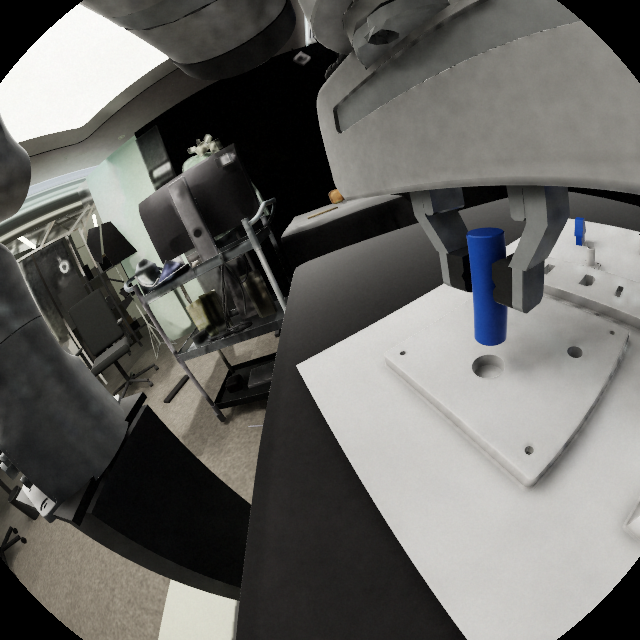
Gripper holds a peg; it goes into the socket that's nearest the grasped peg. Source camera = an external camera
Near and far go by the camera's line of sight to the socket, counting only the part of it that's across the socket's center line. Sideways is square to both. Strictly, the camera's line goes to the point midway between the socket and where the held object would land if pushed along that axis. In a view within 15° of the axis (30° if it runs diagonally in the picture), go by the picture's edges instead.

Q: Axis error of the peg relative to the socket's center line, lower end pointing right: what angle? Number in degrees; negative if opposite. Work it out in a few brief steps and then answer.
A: Lower end at x=490, y=336
30 mm back along its center line: x=489, y=276
If it were straight, that would be at x=486, y=278
The difference has a component of 3.0 px right
At about 2.27 px/mm, that's 3.0 / 2.27 = 1.3 mm
Its upper end leans asin(1.3 / 30) = 2° that way, so its lower end points left
Answer: -2

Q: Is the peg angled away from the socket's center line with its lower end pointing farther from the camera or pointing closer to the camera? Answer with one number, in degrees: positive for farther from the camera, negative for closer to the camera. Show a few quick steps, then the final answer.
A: If it were straight, the peg would be seen about 53° from end-on
It's seen about 56° from end-on
Its upper end leans 56 - 53 = 3° farther from the camera, so its lower end points closer to the camera
Answer: -3

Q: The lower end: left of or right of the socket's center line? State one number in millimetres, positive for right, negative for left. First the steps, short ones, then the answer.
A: Lower end at x=490, y=336, socket at x=488, y=365
Gap along the axis ≈ 16.6 mm
Pushed straight in, it lands at x=490, y=363
Its miss has a component of 2.3 px right
Scale that way ≈ 1.89 px/mm
Offset = 2.3 / 1.89 = 1.2 mm
Answer: 1.2

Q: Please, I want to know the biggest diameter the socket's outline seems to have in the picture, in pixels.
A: 33 px

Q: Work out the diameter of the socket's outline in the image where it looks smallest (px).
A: 23 px

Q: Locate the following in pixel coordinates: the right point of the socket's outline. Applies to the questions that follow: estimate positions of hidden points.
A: x=504, y=365

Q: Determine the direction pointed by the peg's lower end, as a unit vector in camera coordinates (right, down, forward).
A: [0.30, 0.86, 0.41]
